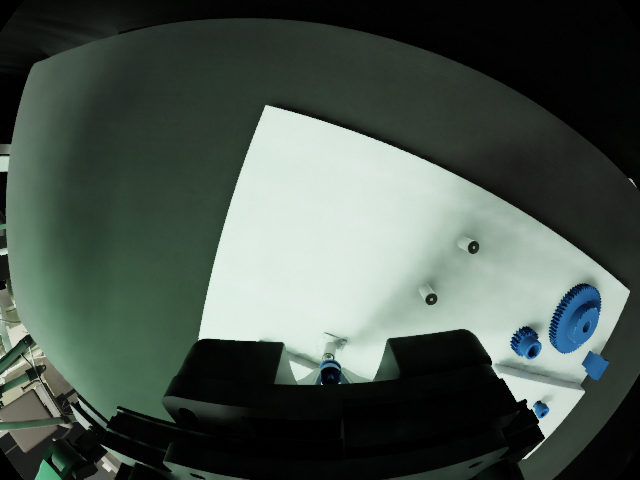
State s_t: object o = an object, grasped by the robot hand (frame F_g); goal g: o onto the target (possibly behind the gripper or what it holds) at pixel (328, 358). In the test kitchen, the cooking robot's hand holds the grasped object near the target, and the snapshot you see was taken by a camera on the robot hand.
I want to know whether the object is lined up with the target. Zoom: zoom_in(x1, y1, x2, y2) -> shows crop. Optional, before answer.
zoom_in(290, 330, 390, 430)
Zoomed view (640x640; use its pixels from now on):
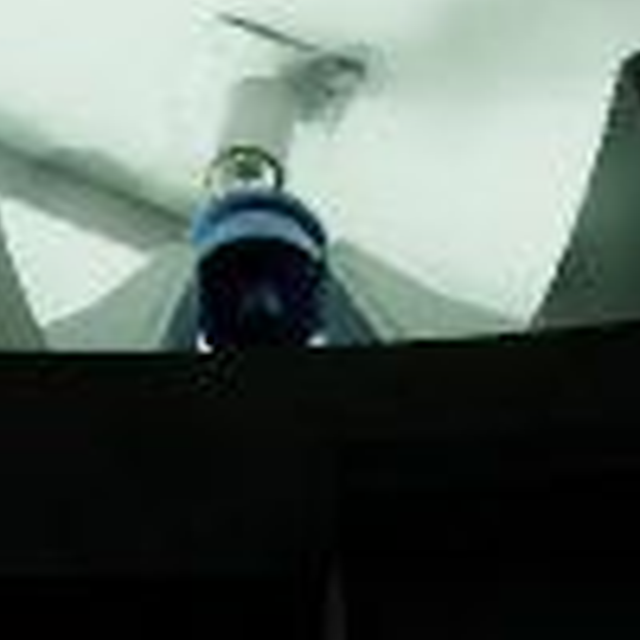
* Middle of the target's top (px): [244, 182]
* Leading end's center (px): [257, 250]
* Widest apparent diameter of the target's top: 82 px
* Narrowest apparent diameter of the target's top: 64 px
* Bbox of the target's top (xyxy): [204, 149, 285, 214]
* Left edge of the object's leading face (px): [186, 238]
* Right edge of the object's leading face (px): [329, 262]
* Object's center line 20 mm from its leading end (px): [260, 319]
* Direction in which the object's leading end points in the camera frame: [0.03, 0.16, 0.99]
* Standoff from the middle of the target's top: 0.66 cm
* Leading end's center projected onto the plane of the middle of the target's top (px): [265, 213]
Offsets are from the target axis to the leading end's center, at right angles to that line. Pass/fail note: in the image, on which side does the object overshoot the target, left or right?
Right
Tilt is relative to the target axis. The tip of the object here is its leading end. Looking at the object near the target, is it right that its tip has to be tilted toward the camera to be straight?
Yes
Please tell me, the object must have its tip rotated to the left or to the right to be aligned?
To the right.
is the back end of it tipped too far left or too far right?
right
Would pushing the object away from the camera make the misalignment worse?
Yes
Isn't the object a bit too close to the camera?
No
